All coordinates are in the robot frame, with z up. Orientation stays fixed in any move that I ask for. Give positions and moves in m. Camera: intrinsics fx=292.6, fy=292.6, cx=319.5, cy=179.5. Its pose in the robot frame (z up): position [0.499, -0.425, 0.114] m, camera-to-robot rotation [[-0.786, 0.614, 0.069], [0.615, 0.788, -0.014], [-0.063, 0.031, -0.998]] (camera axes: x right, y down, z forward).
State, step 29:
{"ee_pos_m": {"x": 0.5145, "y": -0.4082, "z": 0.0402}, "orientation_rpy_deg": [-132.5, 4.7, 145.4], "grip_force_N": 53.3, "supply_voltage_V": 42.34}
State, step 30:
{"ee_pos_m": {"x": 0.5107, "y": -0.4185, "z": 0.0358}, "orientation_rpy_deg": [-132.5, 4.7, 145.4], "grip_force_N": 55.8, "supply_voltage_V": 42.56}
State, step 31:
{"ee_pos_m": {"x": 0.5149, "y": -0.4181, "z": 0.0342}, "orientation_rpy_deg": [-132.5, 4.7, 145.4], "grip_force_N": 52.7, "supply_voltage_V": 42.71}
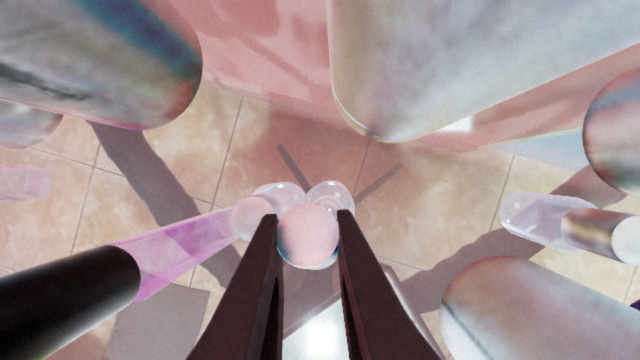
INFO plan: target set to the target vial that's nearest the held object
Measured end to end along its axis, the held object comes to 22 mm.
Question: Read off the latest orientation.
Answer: [-132.5, 4.7, 145.4]

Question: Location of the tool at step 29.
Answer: {"x": 0.5145, "y": -0.4082, "z": 0.0402}

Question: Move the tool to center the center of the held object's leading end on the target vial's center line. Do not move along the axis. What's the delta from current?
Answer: {"x": -0.0061, "y": -0.0033, "z": 0.0000}
